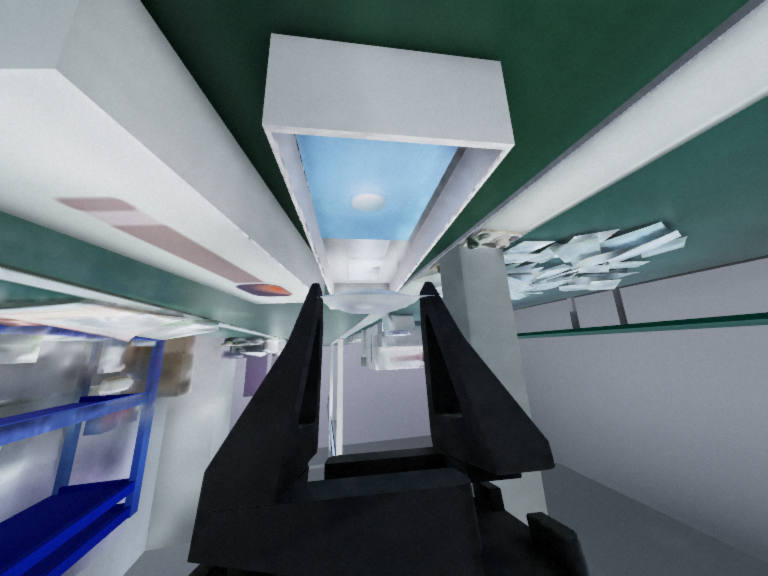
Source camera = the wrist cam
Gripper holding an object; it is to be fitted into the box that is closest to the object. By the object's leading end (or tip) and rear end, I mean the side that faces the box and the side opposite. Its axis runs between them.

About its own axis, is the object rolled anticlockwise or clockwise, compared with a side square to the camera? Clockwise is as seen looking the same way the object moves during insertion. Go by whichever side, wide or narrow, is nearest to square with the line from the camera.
Clockwise
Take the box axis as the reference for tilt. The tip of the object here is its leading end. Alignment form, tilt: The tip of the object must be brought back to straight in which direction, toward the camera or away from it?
The tip must be brought back 4.0° away from the camera.
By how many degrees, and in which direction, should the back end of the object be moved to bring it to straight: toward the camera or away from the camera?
4.0°, toward the camera
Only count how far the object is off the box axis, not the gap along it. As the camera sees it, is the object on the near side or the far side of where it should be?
the near side
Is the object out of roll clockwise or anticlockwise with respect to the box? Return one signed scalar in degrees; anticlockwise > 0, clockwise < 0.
+1.9
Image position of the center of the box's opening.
(368, 268)
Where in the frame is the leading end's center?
(369, 294)
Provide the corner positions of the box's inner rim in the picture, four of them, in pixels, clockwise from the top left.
(271, 132), (505, 150), (390, 299), (333, 299)
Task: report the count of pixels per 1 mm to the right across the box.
1.4
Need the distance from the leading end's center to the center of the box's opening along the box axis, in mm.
22.9 mm
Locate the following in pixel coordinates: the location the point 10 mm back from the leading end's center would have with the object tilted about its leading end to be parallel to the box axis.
(369, 310)
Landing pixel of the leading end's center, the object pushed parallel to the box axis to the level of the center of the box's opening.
(368, 258)
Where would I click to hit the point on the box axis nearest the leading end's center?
(369, 300)
